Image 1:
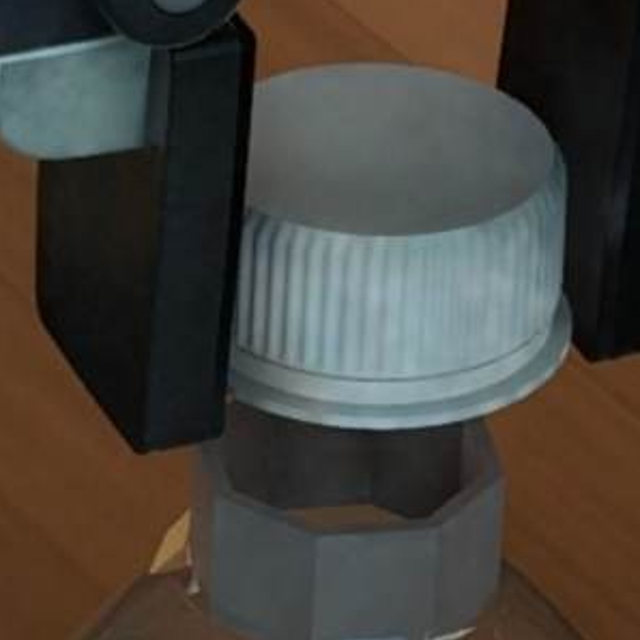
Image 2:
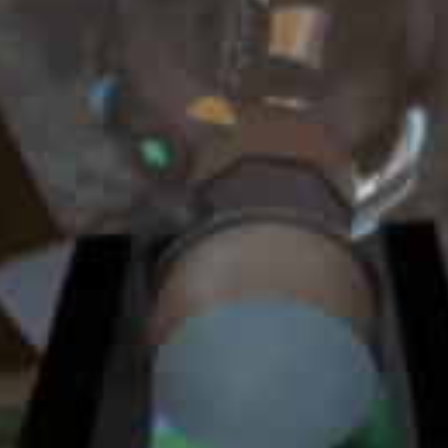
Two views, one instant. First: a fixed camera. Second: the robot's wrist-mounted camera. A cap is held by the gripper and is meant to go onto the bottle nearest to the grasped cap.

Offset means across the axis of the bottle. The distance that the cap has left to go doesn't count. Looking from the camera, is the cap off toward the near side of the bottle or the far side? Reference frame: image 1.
Near side

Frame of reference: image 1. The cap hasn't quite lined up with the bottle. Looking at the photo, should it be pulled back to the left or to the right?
It should be pulled back to the left.
